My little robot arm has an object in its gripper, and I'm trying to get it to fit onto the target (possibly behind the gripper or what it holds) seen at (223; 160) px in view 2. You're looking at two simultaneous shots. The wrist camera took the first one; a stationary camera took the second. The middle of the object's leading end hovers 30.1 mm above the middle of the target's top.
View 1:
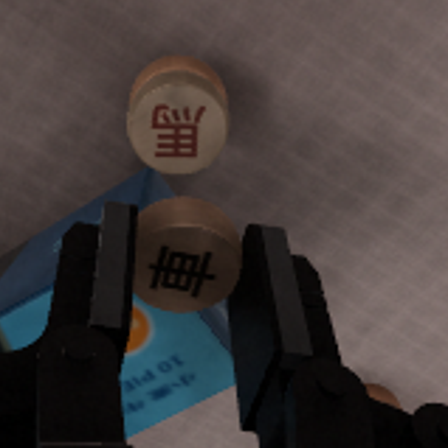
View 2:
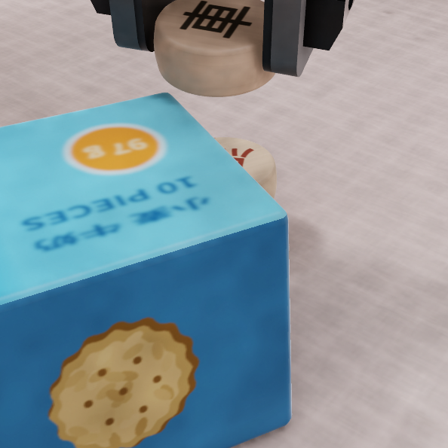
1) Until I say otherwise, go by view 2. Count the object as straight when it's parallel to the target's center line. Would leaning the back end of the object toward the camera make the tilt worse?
Yes
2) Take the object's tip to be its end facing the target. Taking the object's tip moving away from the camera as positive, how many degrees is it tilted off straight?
6°
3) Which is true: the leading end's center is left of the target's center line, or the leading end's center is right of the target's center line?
left
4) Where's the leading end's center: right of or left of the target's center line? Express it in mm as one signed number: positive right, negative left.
-1.3
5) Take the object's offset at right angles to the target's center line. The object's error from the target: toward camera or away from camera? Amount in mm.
Toward camera, 12.8 mm.
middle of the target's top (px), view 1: (178, 131)
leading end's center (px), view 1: (181, 240)
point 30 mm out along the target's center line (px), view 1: (180, 188)
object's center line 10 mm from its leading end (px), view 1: (182, 270)
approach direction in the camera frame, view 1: [0.03, -0.50, 0.86]
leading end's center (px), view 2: (218, 65)
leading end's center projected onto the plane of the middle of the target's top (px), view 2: (218, 190)
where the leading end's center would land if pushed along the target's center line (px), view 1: (179, 178)
